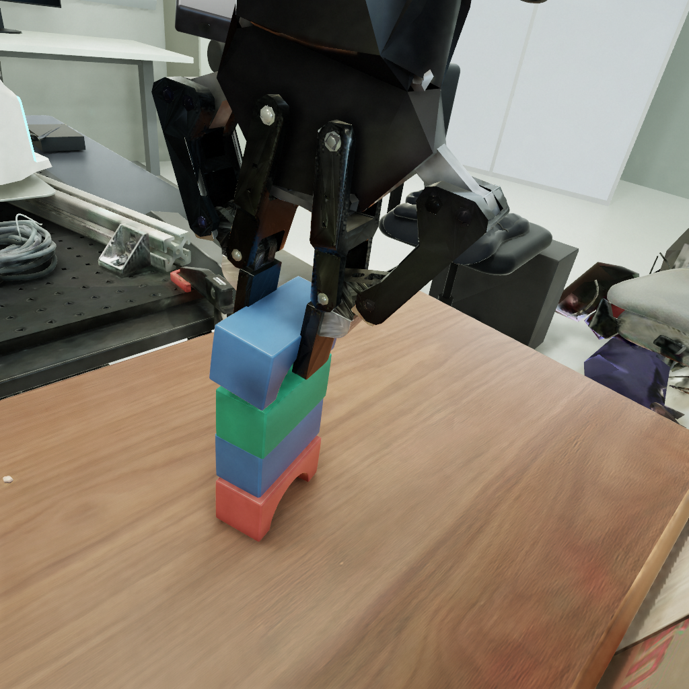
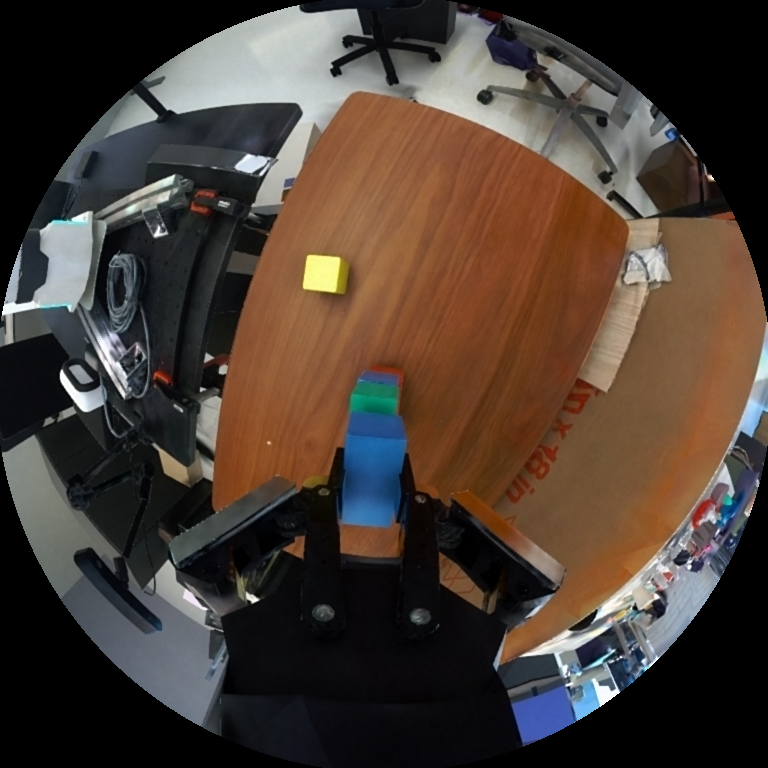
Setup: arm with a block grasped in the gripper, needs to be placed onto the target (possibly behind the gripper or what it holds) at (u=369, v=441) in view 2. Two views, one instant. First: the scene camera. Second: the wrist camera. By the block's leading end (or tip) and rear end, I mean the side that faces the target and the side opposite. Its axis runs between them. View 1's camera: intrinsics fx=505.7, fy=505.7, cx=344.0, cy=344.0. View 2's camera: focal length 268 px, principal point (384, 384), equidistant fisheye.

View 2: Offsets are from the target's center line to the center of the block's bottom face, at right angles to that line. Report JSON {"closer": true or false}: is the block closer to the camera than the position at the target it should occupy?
{"closer": false}

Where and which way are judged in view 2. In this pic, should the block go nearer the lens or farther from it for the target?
Nearer

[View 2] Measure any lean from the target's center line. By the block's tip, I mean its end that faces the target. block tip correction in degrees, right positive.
7

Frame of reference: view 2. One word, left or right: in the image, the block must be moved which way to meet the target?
left

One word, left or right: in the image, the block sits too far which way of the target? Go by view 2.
right
